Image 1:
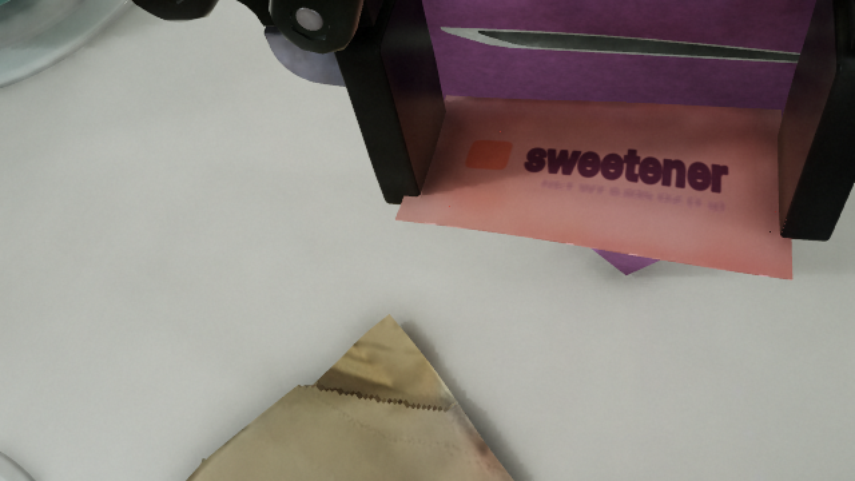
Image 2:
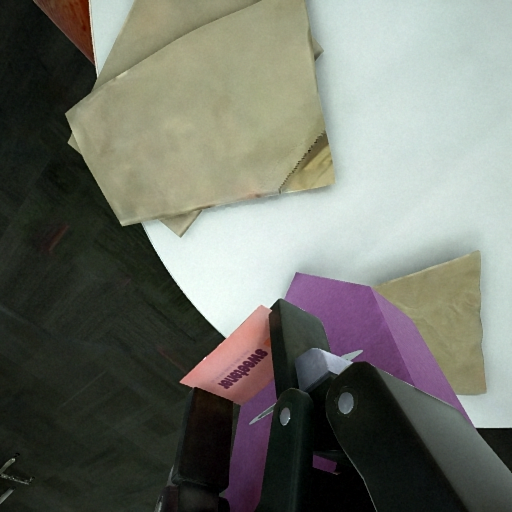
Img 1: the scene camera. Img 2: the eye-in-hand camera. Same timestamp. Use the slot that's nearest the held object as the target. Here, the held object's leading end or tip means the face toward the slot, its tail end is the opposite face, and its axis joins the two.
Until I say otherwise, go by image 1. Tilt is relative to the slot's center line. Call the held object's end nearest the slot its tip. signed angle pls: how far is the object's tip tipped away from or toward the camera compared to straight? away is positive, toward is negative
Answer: +9°
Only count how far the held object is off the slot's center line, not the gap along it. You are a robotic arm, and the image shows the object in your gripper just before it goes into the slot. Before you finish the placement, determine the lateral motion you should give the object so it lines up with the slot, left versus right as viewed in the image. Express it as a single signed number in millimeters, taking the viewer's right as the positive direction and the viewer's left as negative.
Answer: +4 mm
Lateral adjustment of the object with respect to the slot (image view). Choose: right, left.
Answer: Right
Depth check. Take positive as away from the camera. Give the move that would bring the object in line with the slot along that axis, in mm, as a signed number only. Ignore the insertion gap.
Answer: +2
